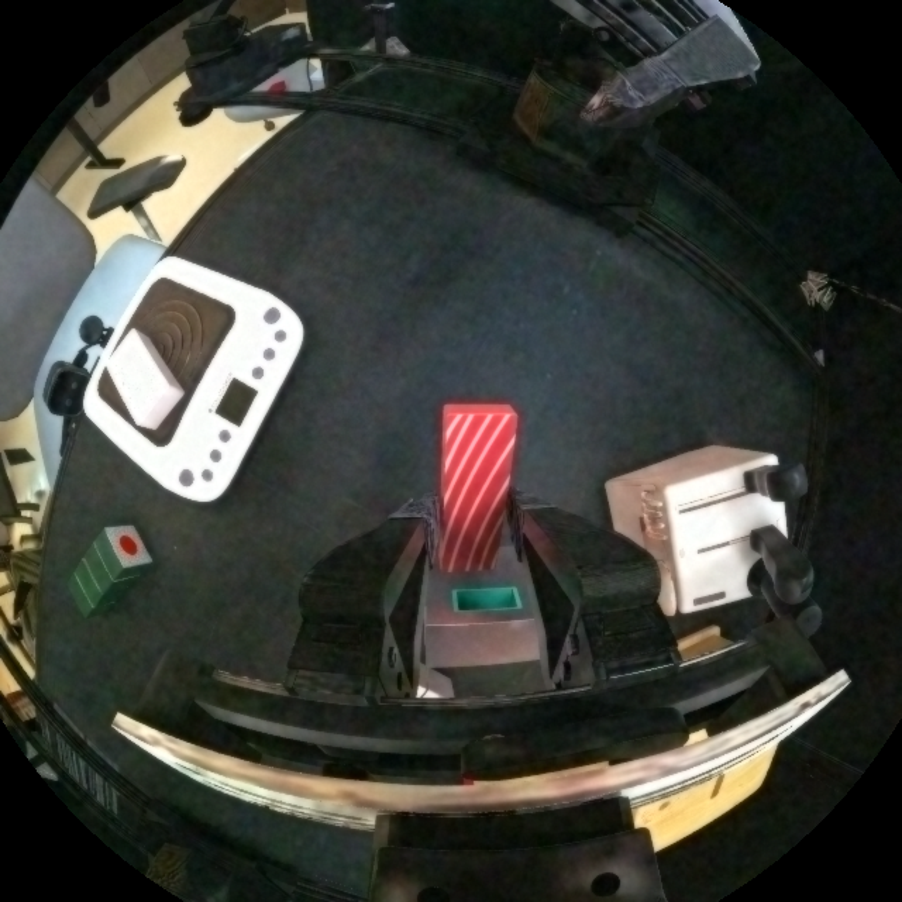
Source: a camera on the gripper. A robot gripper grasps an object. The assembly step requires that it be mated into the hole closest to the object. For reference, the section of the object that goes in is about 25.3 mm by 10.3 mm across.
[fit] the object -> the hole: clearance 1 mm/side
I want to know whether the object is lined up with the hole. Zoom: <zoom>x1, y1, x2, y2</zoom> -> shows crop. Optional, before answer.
<zoom>340, 360, 630, 650</zoom>
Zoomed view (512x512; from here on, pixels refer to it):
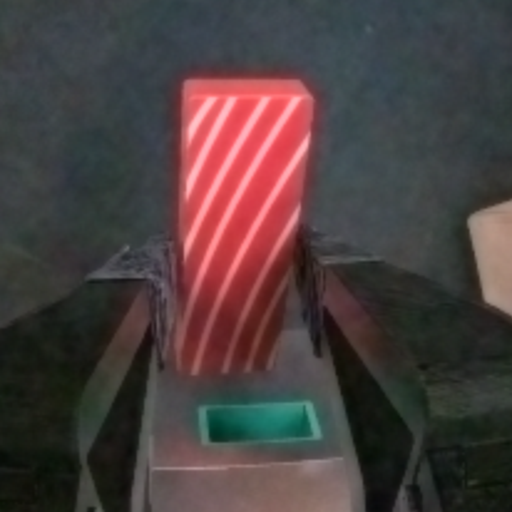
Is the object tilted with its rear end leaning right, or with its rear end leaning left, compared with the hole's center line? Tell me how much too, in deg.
0 degrees
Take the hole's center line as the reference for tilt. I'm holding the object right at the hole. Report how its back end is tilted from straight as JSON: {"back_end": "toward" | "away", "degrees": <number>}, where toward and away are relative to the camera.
{"back_end": "toward", "degrees": 3}
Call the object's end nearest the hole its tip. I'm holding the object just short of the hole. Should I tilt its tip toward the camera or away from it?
Toward the camera.
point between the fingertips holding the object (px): [235, 243]
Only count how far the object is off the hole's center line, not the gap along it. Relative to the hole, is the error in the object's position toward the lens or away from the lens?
Away from the lens
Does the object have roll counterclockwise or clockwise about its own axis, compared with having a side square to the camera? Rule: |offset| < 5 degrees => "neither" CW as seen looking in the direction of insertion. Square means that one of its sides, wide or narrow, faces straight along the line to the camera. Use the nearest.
counterclockwise
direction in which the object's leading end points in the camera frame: [-0.04, 0.89, 0.46]
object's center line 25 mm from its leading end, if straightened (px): [231, 283]
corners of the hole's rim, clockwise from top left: [205, 408], [304, 404], [314, 436], [209, 442]
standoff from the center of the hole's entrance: 13.7 mm
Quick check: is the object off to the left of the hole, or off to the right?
It's off to the left.
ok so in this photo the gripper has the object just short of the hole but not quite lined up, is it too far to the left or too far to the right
too far to the left
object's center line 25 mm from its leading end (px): [231, 286]
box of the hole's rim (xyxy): [205, 404, 314, 442]
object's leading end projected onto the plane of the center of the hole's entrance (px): [221, 396]
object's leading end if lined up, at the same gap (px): [264, 386]
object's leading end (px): [224, 360]
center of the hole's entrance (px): [259, 423]
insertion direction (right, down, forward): [-0.04, 0.91, 0.41]
